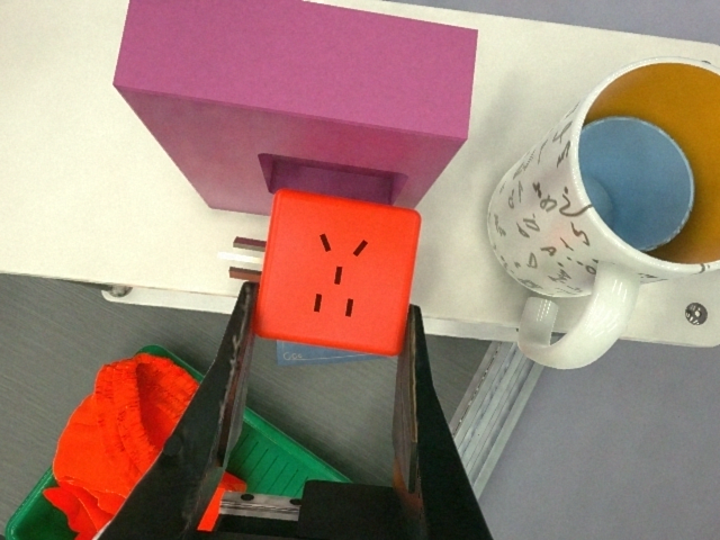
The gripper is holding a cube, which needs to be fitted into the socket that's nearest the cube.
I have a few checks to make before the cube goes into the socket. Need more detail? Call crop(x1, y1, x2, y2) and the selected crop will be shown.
crop(180, 60, 500, 380)
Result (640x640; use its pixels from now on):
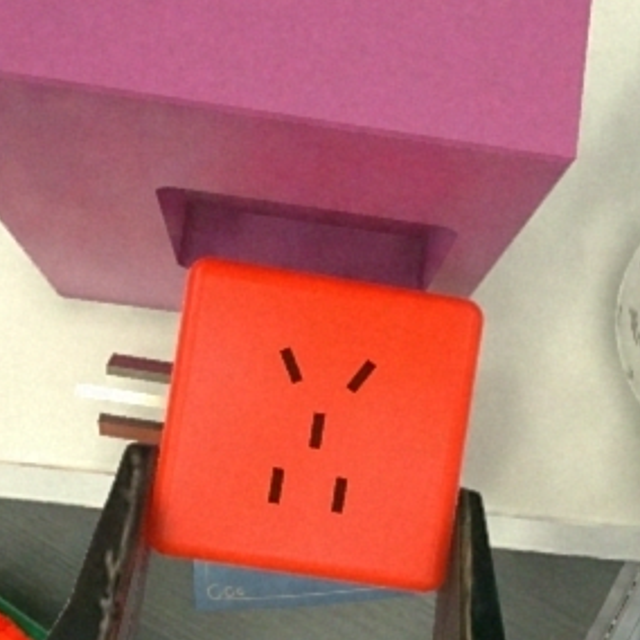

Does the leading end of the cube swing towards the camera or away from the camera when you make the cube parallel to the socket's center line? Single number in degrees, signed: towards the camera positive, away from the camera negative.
-7

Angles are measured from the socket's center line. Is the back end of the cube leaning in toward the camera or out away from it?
away

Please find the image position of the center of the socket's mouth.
(304, 251)

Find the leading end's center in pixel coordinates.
(335, 293)

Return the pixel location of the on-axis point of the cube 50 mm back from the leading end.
(301, 511)

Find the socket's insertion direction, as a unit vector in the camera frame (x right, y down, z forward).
[0.12, -0.98, 0.14]

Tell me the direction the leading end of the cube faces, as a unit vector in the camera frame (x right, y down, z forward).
[0.15, -0.99, 0.02]

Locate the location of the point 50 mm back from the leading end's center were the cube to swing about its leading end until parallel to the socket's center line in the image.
(306, 512)

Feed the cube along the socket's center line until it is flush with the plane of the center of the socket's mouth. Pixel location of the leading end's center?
(340, 257)
